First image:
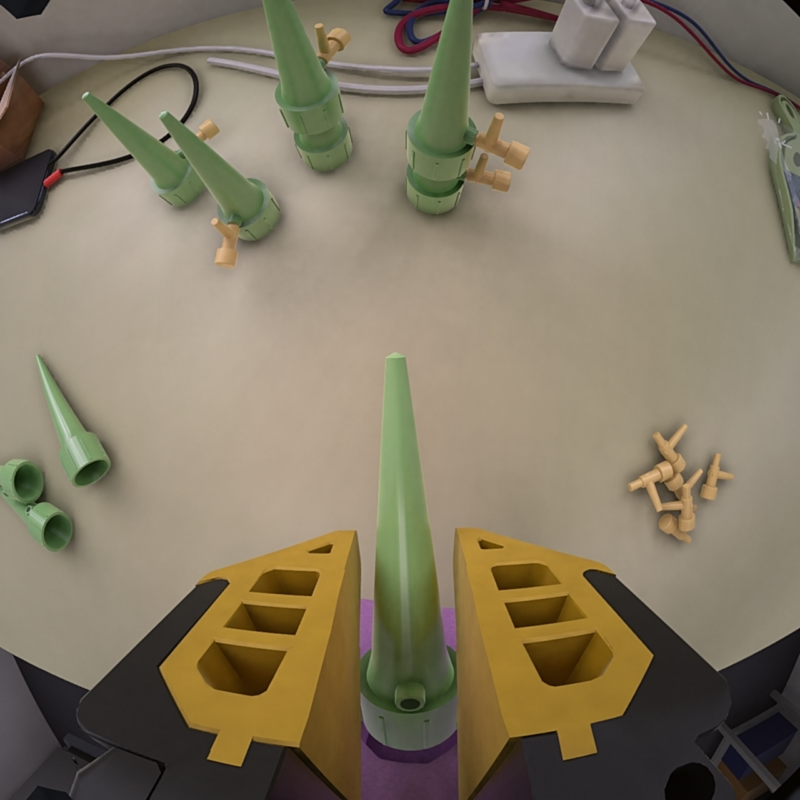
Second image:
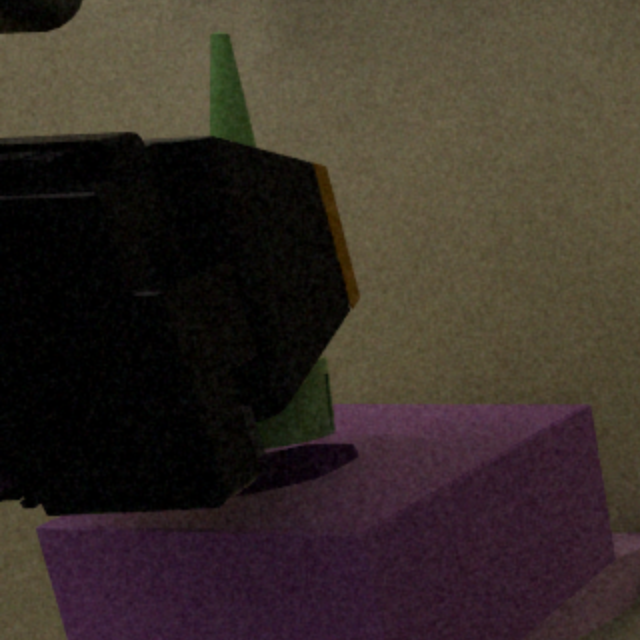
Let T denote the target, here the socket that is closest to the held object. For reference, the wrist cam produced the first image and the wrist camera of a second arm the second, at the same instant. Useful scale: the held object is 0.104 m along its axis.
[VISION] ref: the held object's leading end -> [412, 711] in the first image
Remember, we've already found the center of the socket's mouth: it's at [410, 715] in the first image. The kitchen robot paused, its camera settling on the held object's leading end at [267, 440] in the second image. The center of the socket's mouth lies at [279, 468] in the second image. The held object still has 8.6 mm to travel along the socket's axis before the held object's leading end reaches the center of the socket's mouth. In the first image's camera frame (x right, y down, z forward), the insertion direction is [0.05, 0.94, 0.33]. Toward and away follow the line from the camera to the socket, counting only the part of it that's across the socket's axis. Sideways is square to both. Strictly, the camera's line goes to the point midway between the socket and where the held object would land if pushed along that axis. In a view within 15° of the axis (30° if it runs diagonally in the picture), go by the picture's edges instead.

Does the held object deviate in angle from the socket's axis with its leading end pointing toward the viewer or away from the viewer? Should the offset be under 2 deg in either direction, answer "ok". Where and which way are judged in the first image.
toward
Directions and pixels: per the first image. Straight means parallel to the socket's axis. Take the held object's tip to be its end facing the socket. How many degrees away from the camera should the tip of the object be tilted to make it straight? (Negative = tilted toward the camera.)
8.2°
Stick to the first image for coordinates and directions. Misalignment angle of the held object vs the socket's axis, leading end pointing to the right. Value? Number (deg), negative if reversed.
-0.6
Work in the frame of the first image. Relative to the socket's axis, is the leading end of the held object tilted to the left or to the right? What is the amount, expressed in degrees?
0.6 deg left
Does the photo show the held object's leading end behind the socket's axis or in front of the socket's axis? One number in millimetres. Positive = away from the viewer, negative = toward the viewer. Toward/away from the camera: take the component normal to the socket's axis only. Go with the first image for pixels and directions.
-2.7
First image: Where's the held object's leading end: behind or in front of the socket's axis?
in front
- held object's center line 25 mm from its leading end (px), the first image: [409, 660]
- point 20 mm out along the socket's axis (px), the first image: [409, 687]
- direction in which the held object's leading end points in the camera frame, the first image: [0.04, 0.98, 0.19]
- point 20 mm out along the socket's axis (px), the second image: [263, 395]
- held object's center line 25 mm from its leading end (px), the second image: [256, 344]
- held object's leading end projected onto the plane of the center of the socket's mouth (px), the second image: [274, 471]
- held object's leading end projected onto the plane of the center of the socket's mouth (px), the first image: [412, 722]
